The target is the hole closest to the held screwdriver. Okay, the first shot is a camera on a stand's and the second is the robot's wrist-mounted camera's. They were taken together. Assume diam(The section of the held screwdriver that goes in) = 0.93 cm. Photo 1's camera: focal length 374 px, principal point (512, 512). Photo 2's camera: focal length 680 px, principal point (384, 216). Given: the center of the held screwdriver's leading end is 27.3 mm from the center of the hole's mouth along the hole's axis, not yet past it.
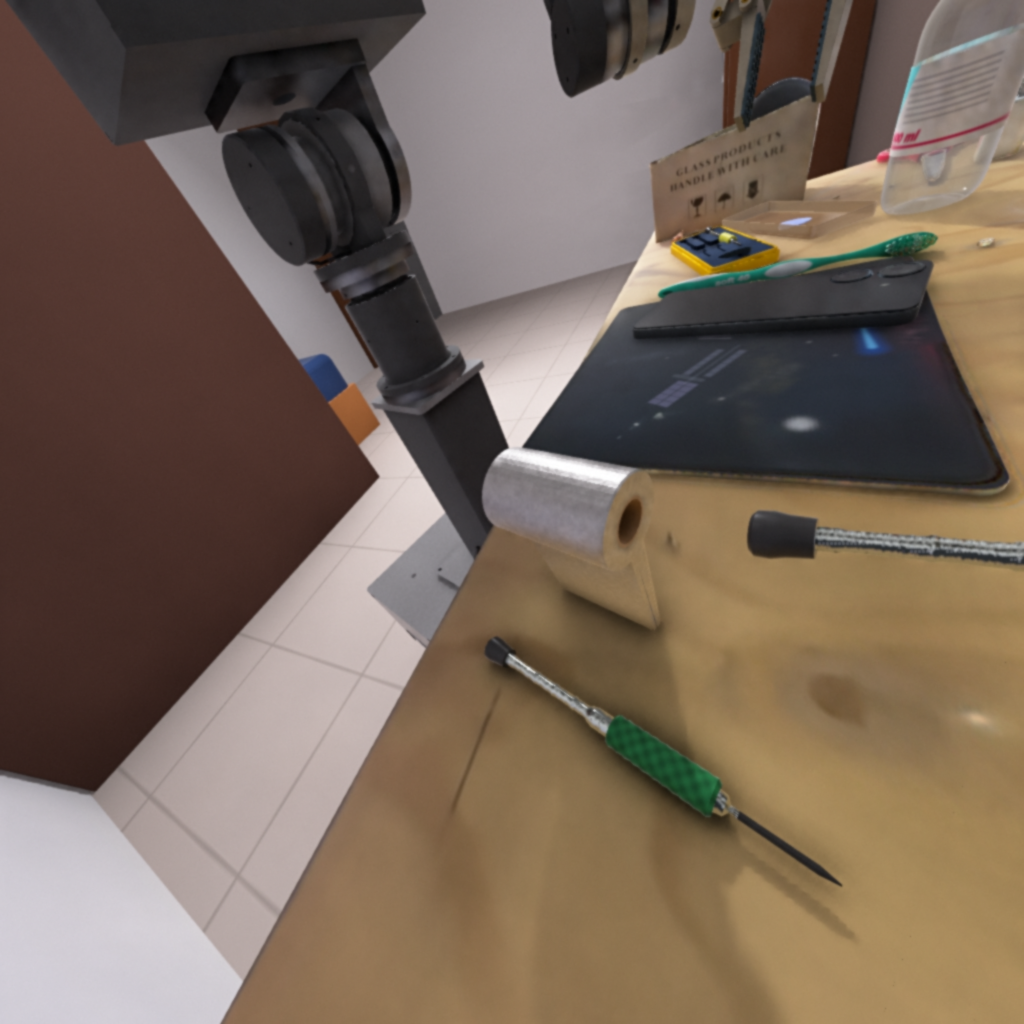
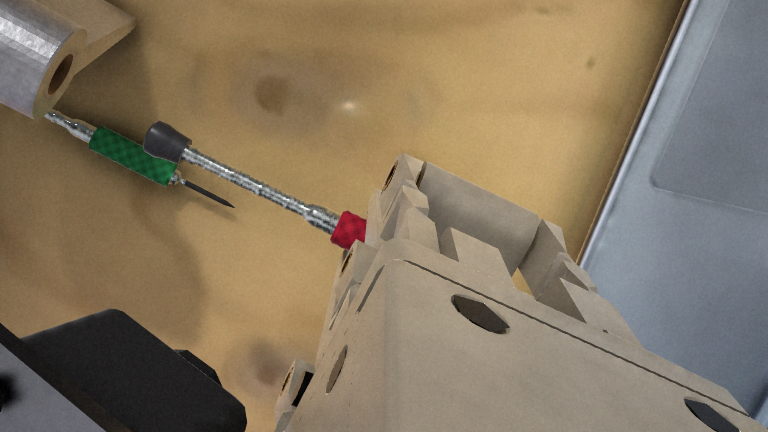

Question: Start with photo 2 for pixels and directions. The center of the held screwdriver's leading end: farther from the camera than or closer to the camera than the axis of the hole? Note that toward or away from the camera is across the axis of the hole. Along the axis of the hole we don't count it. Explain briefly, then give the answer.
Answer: Photo 2: leading end at (150, 135), hole at (60, 74)
Photo 1: leading end at (752, 533), hole at (630, 521)
Let g be the gap along the axis, d the offset away from photo 2's camera, and s the offset downward in photo 2
s ≈ 3.1 mm
In photo 2 it looks 25.0 mm out along the axis: 0.97 g + 0.22 d = 25.0
In photo 1 it looks -4.5 mm across the axis (down is positive): 0.85 d + 0.52 s = -4.5
Solving: g = 27.4 mm, d = -7.2 mm
Final answer: closer

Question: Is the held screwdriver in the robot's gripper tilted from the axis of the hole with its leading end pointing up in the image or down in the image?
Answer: down

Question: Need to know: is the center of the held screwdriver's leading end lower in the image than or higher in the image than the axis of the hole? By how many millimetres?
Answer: 3.1 mm lower

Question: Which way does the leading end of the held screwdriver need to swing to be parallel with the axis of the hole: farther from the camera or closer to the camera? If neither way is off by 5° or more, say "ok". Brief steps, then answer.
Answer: If it were straight, the held screwdriver would be seen about 85° from end-on
It's seen about 74° from end-on
Its rear end leans 85 - 74 = 11° closer to the camera, so its leading end points farther from the camera
Final answer: closer
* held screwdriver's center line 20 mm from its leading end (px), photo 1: (895, 545)
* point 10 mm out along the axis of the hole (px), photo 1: (668, 532)
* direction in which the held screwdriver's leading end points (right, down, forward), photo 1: [-0.72, -0.06, 0.69]
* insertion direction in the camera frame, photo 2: [-0.85, -0.46, -0.25]
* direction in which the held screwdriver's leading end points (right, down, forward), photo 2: [-0.90, -0.44, -0.06]
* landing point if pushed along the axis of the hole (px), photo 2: (48, 81)
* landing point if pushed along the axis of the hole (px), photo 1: (625, 501)
